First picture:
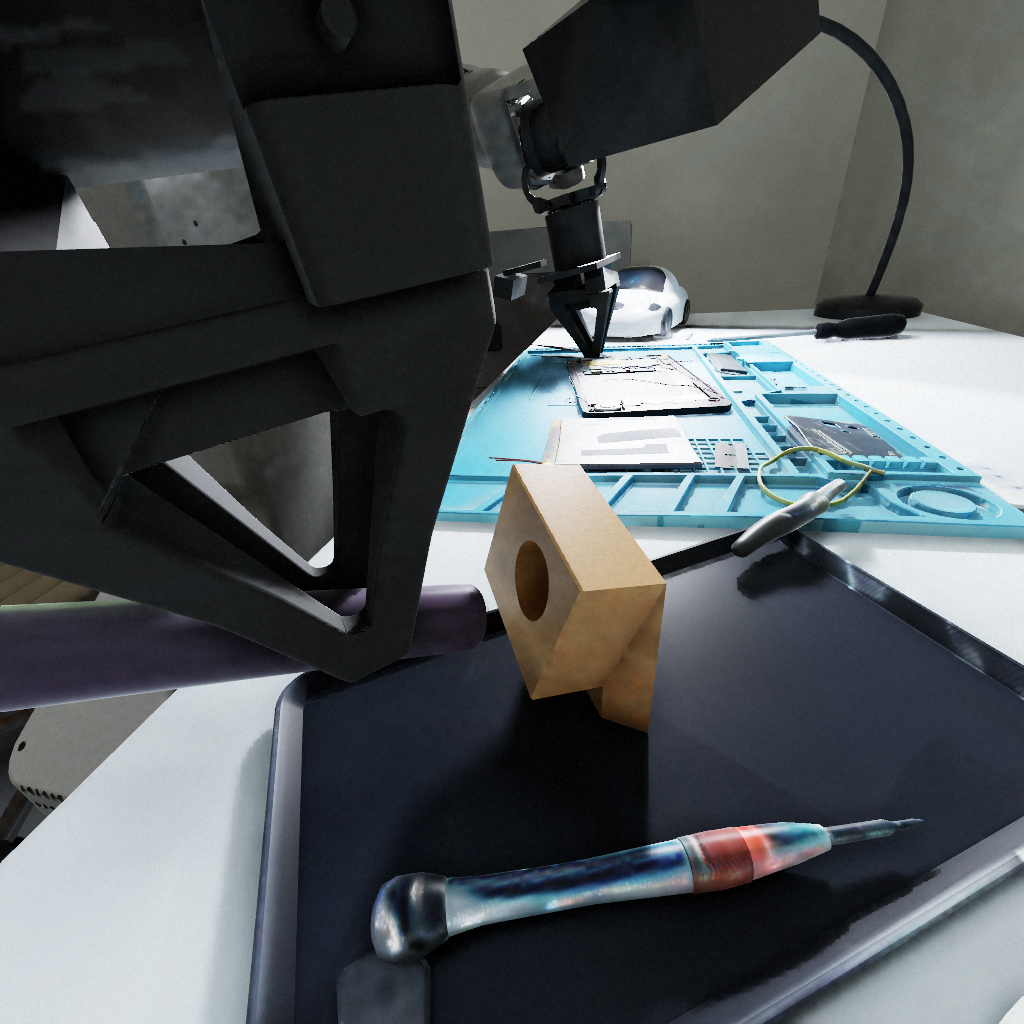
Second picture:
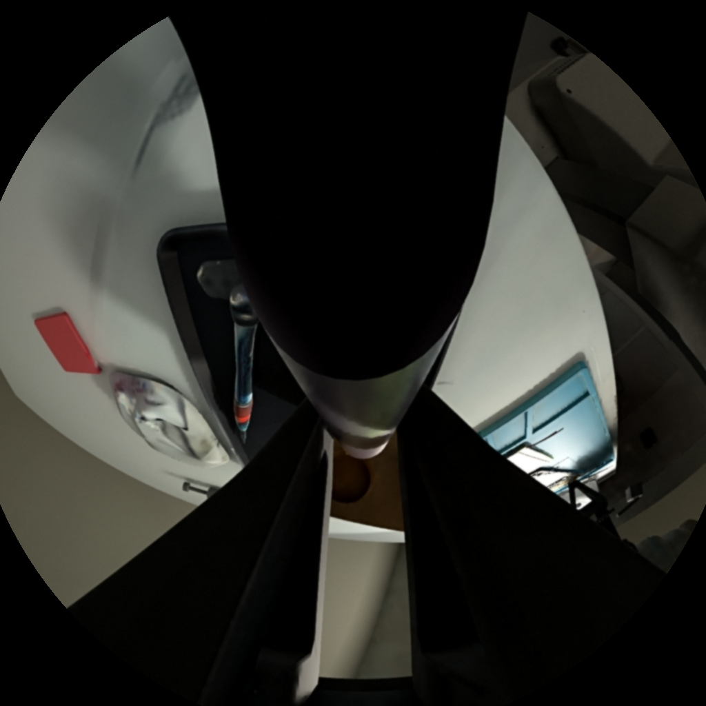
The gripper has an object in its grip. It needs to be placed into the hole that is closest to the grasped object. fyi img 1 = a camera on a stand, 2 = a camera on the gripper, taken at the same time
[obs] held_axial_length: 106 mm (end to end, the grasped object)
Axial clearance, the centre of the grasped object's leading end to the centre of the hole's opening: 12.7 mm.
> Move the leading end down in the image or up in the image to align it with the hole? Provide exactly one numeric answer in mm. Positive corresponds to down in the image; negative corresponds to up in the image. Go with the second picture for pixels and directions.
+12.9
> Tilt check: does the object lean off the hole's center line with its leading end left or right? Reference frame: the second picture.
Right
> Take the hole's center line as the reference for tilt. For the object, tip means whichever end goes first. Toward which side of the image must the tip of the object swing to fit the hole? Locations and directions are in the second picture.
Left
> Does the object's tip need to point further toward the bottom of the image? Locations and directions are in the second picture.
Yes
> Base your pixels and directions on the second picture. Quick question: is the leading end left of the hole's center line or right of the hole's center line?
Right
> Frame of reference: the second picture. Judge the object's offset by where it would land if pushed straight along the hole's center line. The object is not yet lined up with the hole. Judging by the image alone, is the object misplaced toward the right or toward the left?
Toward the right
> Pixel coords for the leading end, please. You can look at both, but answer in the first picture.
(472, 617)
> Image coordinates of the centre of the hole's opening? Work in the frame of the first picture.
(530, 581)
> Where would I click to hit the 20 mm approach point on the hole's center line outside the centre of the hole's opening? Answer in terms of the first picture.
(454, 588)
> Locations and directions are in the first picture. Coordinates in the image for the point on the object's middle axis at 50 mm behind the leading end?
(256, 637)
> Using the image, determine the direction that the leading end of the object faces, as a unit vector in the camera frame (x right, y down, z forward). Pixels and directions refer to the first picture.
[0.85, 0.04, 0.53]
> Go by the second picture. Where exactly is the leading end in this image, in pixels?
(363, 433)
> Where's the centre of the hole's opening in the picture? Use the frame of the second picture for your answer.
(346, 475)
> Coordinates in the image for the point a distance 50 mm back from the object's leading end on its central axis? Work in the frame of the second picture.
(362, 380)
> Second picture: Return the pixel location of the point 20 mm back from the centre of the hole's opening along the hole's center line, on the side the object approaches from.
(351, 466)
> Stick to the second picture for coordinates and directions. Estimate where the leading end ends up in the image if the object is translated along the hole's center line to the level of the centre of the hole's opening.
(359, 442)
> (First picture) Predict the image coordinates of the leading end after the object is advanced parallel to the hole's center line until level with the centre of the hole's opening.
(516, 612)
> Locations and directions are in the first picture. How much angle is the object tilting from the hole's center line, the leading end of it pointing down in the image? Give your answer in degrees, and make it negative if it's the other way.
+1
